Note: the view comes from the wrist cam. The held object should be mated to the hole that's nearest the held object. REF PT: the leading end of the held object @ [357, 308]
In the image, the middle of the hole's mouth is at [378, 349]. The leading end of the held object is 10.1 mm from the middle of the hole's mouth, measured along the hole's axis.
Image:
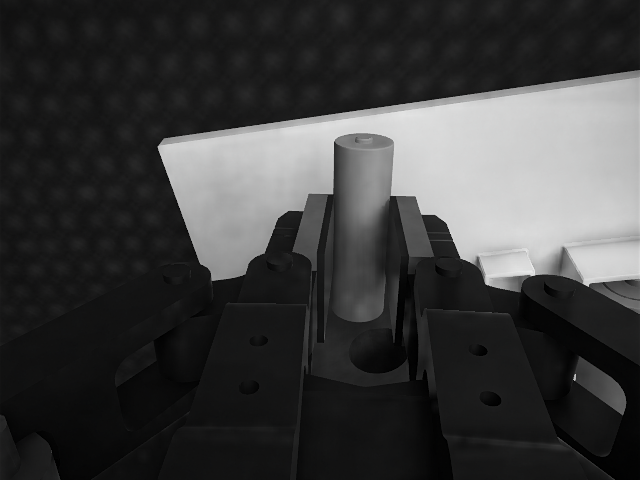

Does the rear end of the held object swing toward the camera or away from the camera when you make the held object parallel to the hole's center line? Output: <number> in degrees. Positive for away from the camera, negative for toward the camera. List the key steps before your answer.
If it were straight, the held object would be seen about 49° from end-on
It's seen about 57° from end-on
Its rear end leans 57 - 49 = 8° away from the camera, so its leading end points toward the camera
Answer: -8
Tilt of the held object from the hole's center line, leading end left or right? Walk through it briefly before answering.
Leading end at [357, 308]
50 mm back along its center line: [364, 140]
If it were straight, that would be at [329, 152]
The difference has a component of 37.1 px right
At about 4.1 px/mm, that's 37.1 / 4.1 = 9.0 mm
Its rear end leans asin(9.0 / 50) = 10° that way, so its leading end points left
Answer: Left
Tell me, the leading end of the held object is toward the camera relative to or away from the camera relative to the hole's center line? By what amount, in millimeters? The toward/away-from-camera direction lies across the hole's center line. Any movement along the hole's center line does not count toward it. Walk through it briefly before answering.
Leading end at [357, 308], hole at [378, 349]
Gap along the axis ≈ 10.1 mm
Pushed straight in, it lands at [361, 334]
Its miss has a component of 18.0 px away from the camera
Scale that way ≈ 2.43 px/mm
Offset = 18.0 / 2.43 = 7.4 mm
Answer: 7.4 mm away
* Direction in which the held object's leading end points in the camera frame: [0.00, 0.90, 0.44]
